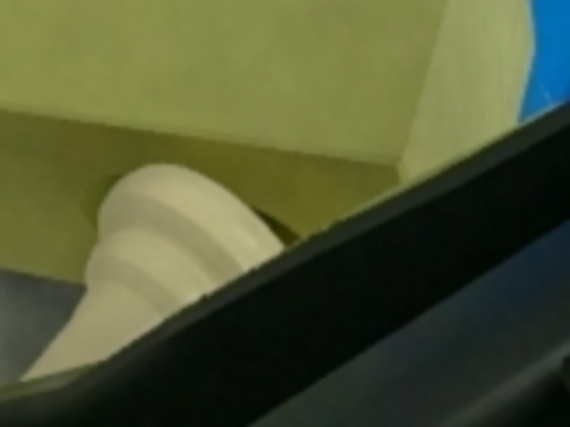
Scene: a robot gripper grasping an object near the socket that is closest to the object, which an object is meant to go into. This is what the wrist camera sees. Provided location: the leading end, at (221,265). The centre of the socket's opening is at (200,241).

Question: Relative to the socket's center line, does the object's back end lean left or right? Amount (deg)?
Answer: 25° left
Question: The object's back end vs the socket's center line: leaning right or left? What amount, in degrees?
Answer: 25° left
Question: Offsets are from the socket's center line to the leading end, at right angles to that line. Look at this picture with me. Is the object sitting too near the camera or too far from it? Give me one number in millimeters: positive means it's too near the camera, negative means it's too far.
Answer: +12.0 mm
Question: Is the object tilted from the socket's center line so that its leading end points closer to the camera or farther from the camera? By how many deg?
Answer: 9° farther
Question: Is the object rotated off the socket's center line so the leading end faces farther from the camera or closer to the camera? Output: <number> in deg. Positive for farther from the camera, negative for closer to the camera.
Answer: 9
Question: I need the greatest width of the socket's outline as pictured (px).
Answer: 259
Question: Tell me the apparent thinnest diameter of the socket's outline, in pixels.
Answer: 96
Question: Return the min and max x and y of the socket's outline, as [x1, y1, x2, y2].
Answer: [78, 174, 324, 299]
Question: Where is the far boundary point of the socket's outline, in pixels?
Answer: (187,282)
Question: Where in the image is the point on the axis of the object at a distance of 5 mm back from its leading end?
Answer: (186,298)
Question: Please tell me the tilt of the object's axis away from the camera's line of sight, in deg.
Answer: 63
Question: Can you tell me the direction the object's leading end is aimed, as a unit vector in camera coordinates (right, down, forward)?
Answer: [0.64, -0.56, 0.52]
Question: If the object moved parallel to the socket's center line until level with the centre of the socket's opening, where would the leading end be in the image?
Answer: (241,207)
